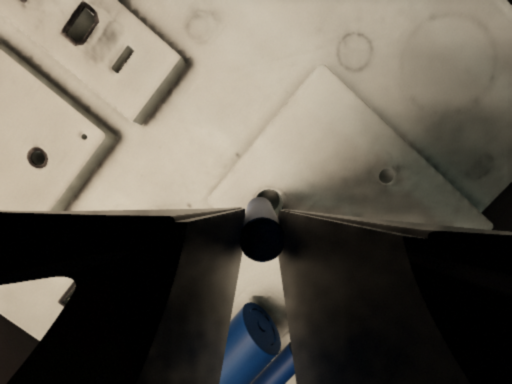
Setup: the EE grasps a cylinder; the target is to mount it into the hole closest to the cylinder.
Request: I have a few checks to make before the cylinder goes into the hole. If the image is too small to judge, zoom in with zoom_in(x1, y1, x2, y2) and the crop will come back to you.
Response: zoom_in(200, 160, 300, 260)
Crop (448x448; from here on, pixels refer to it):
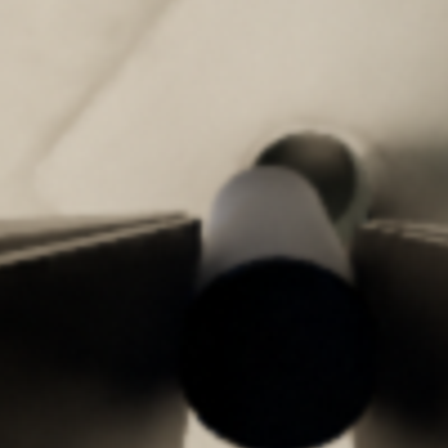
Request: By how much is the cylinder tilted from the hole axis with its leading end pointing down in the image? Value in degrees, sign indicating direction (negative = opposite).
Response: -1
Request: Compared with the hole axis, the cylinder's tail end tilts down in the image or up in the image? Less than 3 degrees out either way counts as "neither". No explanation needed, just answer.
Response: neither
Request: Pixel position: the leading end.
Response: [266, 221]
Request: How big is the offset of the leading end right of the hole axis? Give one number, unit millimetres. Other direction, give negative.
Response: -6
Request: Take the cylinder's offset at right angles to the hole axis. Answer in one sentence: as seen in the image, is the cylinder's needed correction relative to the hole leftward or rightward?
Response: Its needed correction is rightward.
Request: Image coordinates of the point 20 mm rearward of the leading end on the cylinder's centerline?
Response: [270, 259]
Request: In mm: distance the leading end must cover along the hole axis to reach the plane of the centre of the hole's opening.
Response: Unclear when looking along the axis: roughly 0 to 7 mm. A look from the side would settle it.
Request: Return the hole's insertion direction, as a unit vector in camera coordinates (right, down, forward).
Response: [-0.01, -0.10, 0.99]
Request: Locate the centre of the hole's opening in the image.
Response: [308, 194]
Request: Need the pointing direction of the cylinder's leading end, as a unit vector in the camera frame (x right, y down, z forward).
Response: [0.00, -0.11, 0.99]
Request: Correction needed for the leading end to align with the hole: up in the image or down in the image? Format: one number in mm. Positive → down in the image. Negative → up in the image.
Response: -3
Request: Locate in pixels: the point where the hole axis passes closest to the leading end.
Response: [309, 196]
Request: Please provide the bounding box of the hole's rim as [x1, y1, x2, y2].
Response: [246, 132, 370, 255]
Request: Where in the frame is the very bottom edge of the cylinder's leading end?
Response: [266, 276]
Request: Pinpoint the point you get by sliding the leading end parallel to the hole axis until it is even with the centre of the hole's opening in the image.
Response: [266, 219]
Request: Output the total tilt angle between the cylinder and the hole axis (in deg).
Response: 1
